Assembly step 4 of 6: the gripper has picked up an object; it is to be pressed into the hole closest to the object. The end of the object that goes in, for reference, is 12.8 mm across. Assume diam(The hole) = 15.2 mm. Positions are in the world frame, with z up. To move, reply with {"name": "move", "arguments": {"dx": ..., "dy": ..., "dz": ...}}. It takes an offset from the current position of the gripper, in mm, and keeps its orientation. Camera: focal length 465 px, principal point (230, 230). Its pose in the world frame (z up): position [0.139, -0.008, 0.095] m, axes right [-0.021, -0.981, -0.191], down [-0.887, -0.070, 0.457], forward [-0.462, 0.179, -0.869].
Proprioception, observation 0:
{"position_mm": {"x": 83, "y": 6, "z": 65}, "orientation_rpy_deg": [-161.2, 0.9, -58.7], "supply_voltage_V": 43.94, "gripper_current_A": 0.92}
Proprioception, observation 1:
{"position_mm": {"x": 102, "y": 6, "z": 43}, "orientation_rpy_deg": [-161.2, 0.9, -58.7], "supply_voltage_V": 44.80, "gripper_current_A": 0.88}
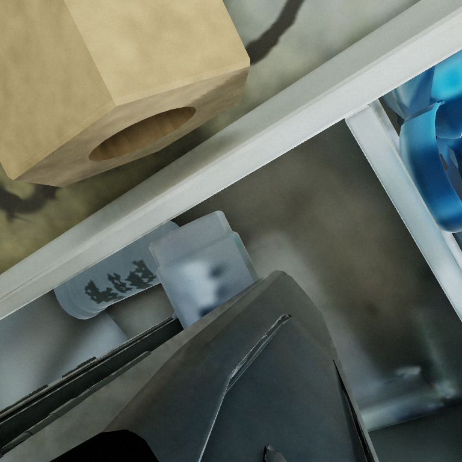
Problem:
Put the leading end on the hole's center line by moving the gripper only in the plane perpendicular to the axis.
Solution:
{"name": "move", "arguments": {"dx": 2, "dy": -2, "dz": 4}}
